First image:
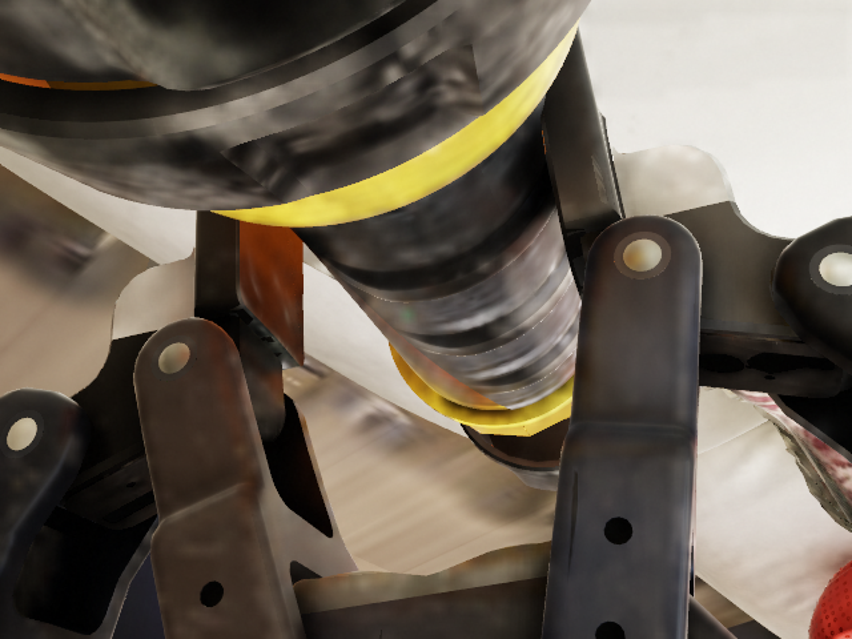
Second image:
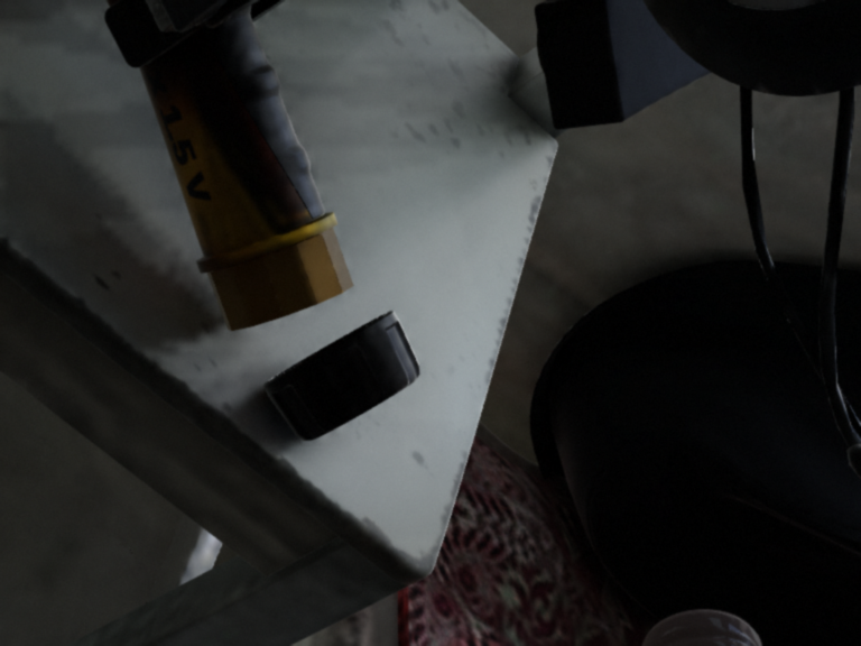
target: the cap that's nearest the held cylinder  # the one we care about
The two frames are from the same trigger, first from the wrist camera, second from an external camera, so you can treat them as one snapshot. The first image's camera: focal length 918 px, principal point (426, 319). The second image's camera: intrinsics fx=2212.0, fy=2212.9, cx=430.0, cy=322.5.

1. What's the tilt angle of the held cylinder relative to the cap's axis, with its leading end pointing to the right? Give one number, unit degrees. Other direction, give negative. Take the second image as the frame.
-10.0

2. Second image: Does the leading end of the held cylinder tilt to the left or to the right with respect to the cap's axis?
Left

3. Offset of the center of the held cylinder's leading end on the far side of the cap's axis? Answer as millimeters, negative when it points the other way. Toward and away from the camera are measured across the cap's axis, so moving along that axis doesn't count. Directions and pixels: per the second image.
-4

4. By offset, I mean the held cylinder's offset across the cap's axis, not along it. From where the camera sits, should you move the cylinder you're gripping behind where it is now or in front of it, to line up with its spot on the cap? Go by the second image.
Behind

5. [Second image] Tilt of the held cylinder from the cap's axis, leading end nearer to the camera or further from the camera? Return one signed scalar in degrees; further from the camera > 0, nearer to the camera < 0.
5.7

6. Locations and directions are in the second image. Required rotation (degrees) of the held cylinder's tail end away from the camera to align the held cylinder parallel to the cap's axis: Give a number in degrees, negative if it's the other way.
5.7

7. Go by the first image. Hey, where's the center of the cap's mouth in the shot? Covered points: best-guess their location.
(546, 375)

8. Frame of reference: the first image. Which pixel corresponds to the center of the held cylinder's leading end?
(512, 345)

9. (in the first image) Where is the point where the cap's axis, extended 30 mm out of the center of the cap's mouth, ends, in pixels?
(524, 322)

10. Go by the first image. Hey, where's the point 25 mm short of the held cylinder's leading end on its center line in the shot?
(496, 314)

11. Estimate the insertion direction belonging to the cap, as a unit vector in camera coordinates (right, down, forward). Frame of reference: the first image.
[0.28, 0.47, 0.84]

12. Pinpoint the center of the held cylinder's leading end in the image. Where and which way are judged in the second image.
(290, 307)

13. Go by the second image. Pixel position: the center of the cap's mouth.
(327, 347)

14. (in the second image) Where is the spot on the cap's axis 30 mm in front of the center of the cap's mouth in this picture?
(284, 271)

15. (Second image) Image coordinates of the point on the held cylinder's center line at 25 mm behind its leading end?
(265, 239)

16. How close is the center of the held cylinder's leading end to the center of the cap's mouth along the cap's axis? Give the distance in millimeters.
18 mm

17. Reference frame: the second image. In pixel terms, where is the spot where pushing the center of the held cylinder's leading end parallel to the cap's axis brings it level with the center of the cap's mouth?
(317, 353)

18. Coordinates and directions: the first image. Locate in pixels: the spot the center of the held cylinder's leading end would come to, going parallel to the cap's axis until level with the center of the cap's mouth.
(525, 376)
